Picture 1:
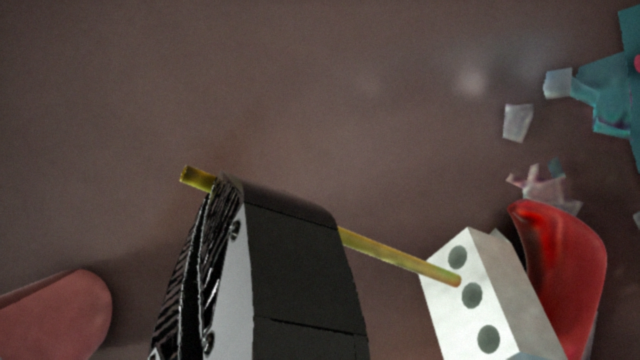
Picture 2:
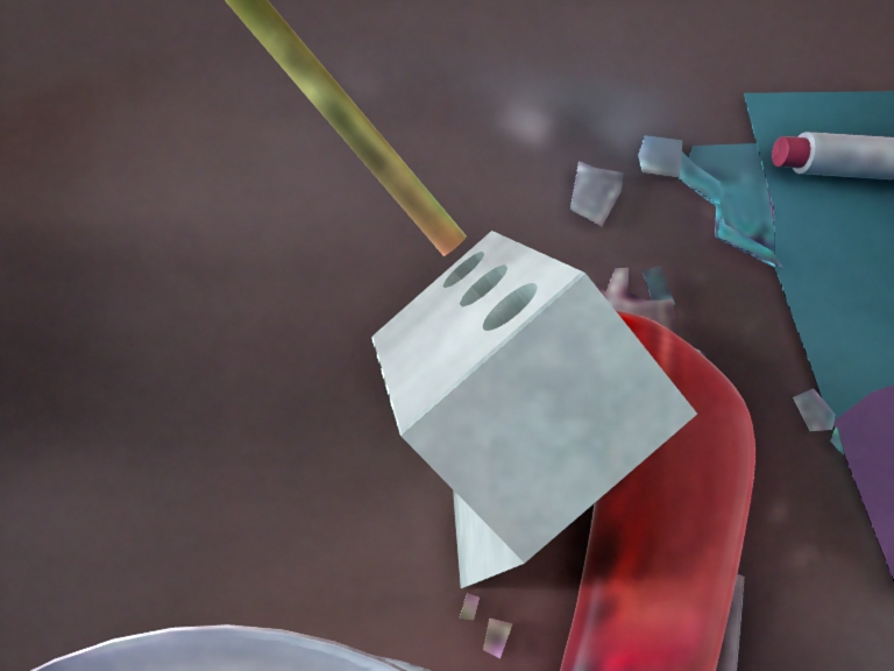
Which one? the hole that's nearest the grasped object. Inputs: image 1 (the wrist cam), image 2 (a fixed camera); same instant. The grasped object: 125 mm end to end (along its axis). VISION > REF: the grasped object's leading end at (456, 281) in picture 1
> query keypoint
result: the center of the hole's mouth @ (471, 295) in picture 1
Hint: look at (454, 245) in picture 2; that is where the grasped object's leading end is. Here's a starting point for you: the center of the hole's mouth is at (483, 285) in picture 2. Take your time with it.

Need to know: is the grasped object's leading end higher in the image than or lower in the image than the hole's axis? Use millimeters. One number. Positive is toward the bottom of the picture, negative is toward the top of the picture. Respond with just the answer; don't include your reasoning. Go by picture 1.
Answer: -4.0
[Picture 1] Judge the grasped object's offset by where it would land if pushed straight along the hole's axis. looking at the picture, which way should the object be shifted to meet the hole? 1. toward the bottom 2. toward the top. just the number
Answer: 1
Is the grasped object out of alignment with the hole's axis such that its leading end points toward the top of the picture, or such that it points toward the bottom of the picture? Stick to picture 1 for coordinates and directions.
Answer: down
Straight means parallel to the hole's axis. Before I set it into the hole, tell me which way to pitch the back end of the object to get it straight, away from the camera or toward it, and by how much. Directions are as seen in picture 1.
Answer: Toward the camera by 2°
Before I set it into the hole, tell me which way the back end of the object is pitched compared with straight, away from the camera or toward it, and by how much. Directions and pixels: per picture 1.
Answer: Away from the camera by 2°
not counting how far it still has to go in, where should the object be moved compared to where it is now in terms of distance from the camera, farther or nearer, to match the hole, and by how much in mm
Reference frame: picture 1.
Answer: nearer, 2.4 mm
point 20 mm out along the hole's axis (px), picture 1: (438, 285)
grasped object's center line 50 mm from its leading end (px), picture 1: (365, 244)
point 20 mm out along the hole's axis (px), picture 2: (415, 205)
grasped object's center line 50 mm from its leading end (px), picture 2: (276, 33)
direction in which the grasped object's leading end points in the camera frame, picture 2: [0.64, 0.73, 0.22]
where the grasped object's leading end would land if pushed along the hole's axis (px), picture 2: (482, 278)
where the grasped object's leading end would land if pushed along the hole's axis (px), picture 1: (470, 285)
